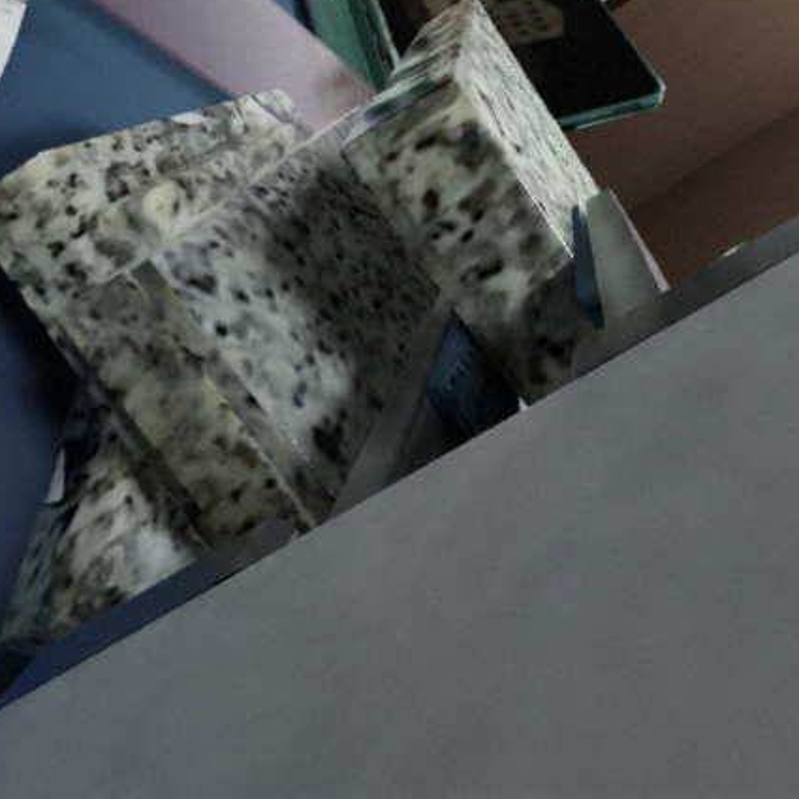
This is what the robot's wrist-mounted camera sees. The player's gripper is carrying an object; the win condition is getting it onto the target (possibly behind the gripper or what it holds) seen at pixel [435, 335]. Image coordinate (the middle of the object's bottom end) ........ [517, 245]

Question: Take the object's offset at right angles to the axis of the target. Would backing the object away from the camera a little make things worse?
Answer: Yes
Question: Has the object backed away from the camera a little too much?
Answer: Yes
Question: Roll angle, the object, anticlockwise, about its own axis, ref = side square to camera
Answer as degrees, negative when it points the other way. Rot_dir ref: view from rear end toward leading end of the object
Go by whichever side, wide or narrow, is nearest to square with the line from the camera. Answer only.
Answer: 23
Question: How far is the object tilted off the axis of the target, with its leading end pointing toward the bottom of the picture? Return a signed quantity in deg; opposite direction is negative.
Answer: -1
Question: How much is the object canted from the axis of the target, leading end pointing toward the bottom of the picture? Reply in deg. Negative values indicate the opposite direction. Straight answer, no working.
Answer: -1
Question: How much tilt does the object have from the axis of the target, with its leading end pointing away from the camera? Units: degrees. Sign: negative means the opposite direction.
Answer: -4
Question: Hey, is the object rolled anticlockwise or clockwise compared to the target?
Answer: Anticlockwise
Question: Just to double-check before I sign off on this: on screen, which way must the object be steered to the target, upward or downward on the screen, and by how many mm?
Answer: Downward, 8 mm
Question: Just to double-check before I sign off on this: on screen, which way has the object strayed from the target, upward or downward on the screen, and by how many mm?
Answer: Upward, 8 mm
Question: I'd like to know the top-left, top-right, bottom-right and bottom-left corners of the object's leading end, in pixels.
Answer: [416, 19], [591, 282], [706, 665], [335, 151]
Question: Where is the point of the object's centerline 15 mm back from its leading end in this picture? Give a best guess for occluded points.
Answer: [567, 215]
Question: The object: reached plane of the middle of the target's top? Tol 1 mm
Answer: No
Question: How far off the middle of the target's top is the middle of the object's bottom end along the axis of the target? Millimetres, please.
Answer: 29 mm
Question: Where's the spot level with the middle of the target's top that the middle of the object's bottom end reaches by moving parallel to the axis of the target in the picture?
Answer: [426, 302]
